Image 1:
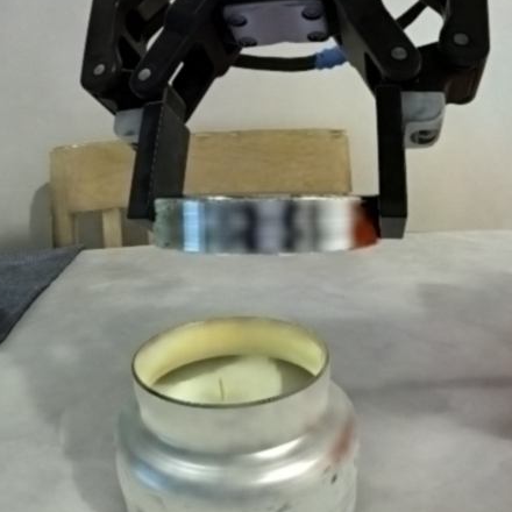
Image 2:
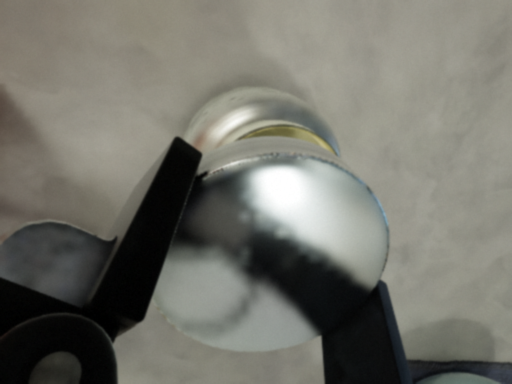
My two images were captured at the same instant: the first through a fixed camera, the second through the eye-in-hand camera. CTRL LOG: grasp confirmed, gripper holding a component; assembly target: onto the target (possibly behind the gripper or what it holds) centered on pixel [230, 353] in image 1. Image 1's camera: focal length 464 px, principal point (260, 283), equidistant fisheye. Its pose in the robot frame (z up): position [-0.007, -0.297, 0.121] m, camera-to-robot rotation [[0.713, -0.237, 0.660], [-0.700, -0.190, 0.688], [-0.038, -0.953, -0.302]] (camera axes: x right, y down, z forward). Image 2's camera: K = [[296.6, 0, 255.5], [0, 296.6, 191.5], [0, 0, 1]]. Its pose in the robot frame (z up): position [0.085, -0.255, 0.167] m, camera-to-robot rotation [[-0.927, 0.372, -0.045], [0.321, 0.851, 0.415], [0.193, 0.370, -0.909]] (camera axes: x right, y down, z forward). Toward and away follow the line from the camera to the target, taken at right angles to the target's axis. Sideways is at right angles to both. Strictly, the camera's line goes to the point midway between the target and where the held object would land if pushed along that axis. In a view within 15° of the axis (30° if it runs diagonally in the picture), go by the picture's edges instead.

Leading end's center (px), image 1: (267, 239)
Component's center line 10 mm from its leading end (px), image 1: (266, 203)
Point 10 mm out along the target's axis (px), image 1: (227, 322)
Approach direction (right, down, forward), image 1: [0.04, 0.95, 0.30]
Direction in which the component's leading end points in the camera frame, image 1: [0.02, 0.98, 0.21]
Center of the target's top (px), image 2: (277, 198)
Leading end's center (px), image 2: (264, 241)
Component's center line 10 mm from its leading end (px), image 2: (270, 264)
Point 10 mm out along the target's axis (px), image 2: (284, 208)
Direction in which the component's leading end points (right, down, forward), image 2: [-0.14, -0.44, 0.89]
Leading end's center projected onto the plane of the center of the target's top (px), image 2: (246, 198)
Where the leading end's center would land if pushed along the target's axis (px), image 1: (270, 345)
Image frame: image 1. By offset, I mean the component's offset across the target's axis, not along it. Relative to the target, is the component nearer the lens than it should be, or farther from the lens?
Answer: Farther
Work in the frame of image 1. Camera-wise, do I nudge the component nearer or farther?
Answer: nearer
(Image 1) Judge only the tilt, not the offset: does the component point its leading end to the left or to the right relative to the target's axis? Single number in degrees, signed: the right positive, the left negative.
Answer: -1
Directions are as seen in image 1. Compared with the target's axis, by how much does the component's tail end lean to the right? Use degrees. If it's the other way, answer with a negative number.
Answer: +1
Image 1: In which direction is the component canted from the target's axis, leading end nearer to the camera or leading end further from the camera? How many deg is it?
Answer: 5 deg nearer
